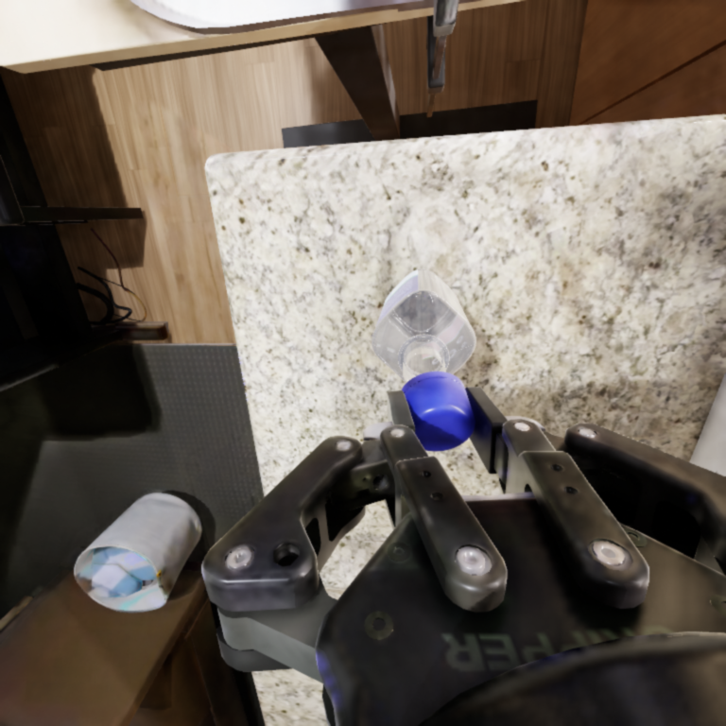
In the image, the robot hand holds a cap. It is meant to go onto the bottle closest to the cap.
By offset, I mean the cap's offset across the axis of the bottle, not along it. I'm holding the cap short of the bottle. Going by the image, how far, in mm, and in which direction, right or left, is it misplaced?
3.2 mm, right
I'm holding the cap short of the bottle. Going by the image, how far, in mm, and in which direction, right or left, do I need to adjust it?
3.2 mm, left
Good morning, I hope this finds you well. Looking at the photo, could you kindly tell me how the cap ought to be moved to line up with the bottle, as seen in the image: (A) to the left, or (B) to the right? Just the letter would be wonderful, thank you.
A
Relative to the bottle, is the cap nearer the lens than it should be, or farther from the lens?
Nearer
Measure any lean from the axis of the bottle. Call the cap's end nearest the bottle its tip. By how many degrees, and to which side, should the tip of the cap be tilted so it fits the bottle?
7° to the right
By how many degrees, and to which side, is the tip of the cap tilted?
7° to the left
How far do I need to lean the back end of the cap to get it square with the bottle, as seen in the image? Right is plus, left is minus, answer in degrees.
-7°
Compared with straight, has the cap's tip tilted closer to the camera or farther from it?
Closer to the camera.
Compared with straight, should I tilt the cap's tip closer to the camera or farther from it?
Farther from the camera.
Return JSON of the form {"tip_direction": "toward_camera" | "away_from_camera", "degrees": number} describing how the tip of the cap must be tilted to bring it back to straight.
{"tip_direction": "away_from_camera", "degrees": 19}
